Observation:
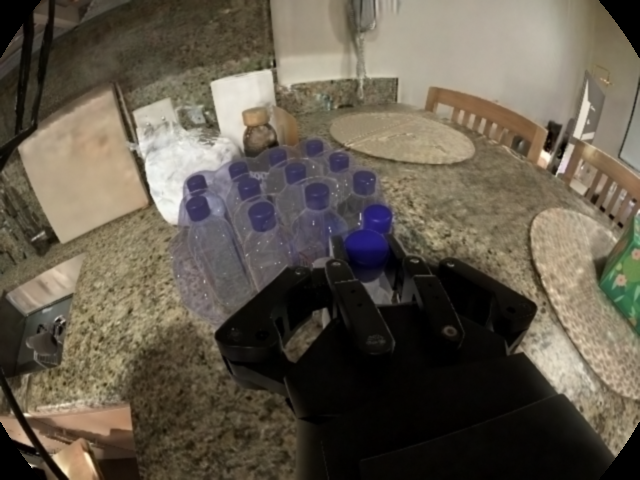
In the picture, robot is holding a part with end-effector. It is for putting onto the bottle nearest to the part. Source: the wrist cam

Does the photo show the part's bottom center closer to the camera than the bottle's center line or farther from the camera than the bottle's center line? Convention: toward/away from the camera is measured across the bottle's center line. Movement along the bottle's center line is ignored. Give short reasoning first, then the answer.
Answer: Bottom at (362, 263), bottle at (364, 279)
Gap along the axis ≈ 21.0 mm
Pushed straight on, it lands at (360, 282)
Its miss has a component of 3.8 px closer to the camera
Scale that way ≈ 1.08 px/mm
Offset = 3.8 / 1.08 = 3.5 mm
Answer: closer
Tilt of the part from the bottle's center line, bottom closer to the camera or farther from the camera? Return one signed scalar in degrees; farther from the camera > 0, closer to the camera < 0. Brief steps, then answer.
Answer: If it were straight, the part would be seen about 42° from end-on
It's seen about 33° from end-on
Its tail end leans 42 - 33 = 9° closer to the camera, so its bottom points farther from the camera
Answer: 9
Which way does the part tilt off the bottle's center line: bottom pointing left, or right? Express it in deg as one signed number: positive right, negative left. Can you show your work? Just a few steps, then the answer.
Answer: Bottom at (362, 263)
20 mm back along its center line: (367, 245)
If it were straight, that would be at (364, 241)
The difference has a component of 2.9 px right
At about 1.65 px/mm, that's 2.9 / 1.65 = 1.8 mm
Its tail end leans asin(1.8 / 20) = 5° that way, so its bottom points left
Answer: -5
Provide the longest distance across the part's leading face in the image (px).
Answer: 44
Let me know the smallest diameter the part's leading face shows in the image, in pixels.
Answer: 37
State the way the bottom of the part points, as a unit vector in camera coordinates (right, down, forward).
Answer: [0.00, 0.61, 0.80]
